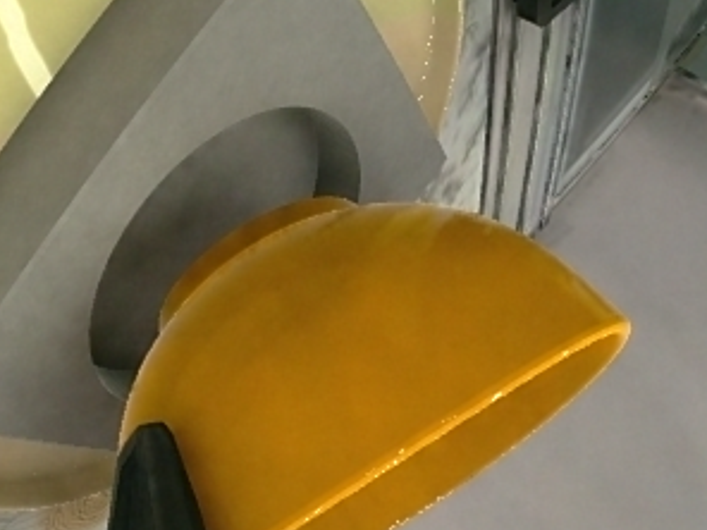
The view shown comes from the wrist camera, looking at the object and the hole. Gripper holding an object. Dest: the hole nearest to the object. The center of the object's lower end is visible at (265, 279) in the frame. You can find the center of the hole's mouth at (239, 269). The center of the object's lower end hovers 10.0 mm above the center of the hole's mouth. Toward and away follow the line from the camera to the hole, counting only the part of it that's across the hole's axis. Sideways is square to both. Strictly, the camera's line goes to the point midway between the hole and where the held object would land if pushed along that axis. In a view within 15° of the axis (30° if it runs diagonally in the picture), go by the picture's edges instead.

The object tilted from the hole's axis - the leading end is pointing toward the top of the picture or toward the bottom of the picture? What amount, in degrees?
16° up
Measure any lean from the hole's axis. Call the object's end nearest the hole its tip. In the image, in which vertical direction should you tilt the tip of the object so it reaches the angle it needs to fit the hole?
Down
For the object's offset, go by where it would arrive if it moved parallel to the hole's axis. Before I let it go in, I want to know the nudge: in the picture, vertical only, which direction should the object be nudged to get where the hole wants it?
Down
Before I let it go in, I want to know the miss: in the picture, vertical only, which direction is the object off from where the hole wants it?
Up
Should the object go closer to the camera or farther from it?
Farther
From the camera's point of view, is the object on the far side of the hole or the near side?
The near side
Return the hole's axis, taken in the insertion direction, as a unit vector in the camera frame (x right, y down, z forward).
[-0.65, -0.55, 0.52]
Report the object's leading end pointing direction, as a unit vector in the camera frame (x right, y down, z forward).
[-0.48, -0.76, 0.44]
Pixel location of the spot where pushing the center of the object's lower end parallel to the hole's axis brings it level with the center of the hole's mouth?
(236, 256)
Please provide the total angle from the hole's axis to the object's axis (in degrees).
17
